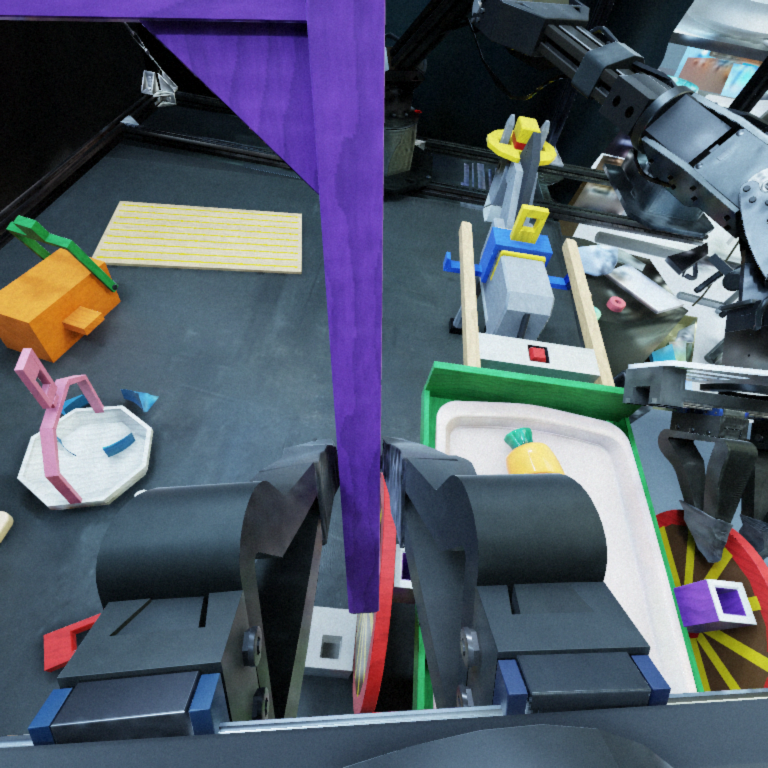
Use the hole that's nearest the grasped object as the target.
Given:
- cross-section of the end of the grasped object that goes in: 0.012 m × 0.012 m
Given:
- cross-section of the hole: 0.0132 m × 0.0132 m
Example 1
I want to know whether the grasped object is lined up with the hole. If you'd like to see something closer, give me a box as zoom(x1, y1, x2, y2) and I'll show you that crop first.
zoom(250, 460, 470, 680)
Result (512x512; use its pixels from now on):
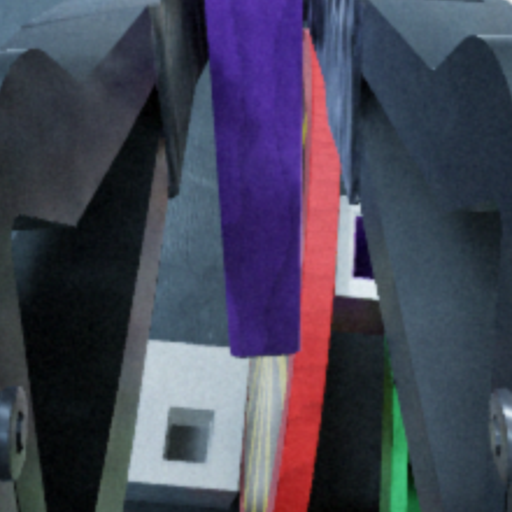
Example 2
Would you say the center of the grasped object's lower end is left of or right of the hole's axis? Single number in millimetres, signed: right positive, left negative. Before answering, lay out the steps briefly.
Lower end at (264, 331), hole at (189, 434)
Gap along the axis ≈ 136.2 mm
Pushed straight in, it lands at (212, 458)
Its miss has a component of 24.6 px right
Scale that way ≈ 3.6 px/mm
Offset = 24.6 / 3.6 = 6.8 mm
Answer: 6.8
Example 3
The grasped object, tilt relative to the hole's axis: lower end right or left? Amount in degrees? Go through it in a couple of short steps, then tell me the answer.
Lower end at (264, 331)
50 mm back along its center line: (259, 159)
If it were straight, that would be at (302, 239)
The difference has a component of 43.0 px left
At about 6.88 px/mm, that's 43.0 / 6.88 = 6.2 mm
Its top leans asin(6.2 / 50) = 7° that way, so its lower end points right
Answer: Right, 7 degrees
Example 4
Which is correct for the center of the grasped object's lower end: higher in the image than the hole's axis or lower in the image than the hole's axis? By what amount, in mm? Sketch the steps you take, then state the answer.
Lower end at (264, 331), hole at (189, 434)
Gap along the axis ≈ 136.2 mm
Pushed straight in, it lands at (212, 458)
Its miss has a component of 23.0 px down in the image
Scale that way ≈ 4.15 px/mm
Offset = 23.0 / 4.15 = 5.5 mm
Answer: Lower, 5.5 mm
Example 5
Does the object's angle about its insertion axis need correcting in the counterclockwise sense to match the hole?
No.
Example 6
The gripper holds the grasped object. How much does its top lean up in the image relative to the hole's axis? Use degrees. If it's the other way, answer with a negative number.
14
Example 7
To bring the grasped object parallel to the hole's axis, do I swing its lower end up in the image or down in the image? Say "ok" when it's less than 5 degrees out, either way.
Up
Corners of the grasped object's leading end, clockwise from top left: (235, 305), (291, 302), (294, 358), (236, 362)
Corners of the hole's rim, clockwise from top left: (169, 406), (215, 410), (209, 464), (162, 459)
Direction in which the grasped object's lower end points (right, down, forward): [-0.01, 0.80, 0.60]
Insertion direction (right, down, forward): [-0.14, 0.63, 0.76]
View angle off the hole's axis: 9 degrees
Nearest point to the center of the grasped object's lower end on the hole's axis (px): (227, 296)
